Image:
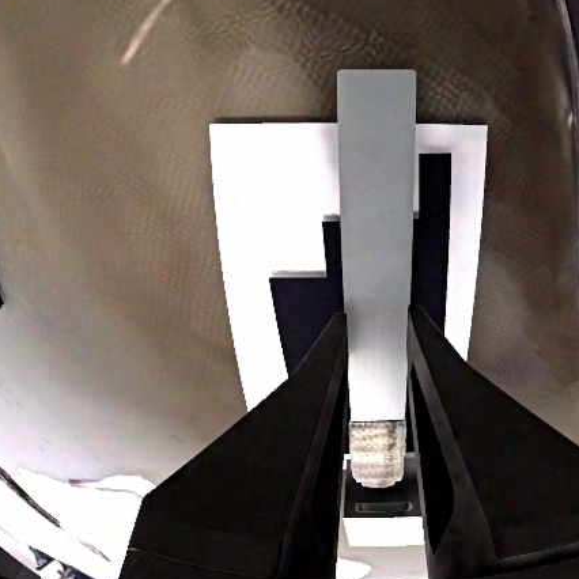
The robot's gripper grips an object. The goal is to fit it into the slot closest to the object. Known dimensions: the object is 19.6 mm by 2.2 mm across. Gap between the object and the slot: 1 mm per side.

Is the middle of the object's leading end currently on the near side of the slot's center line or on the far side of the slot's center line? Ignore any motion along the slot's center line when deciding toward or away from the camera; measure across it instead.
Far side

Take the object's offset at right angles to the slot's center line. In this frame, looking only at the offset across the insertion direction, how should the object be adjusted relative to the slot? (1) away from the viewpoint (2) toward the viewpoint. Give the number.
2

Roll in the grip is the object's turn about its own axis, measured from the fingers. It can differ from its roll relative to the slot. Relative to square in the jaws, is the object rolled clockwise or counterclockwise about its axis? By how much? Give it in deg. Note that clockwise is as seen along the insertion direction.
1° counterclockwise

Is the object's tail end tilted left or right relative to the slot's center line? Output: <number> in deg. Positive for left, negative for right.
-2

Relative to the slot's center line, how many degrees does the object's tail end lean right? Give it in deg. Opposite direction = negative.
2
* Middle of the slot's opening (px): [383, 507]
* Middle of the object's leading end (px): [378, 485]
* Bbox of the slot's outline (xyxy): [357, 502, 410, 511]
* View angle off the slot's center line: 28°
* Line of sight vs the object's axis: 31°
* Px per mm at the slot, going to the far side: 1.9
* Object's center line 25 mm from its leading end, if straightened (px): [375, 451]
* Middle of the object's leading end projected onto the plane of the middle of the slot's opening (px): [379, 503]
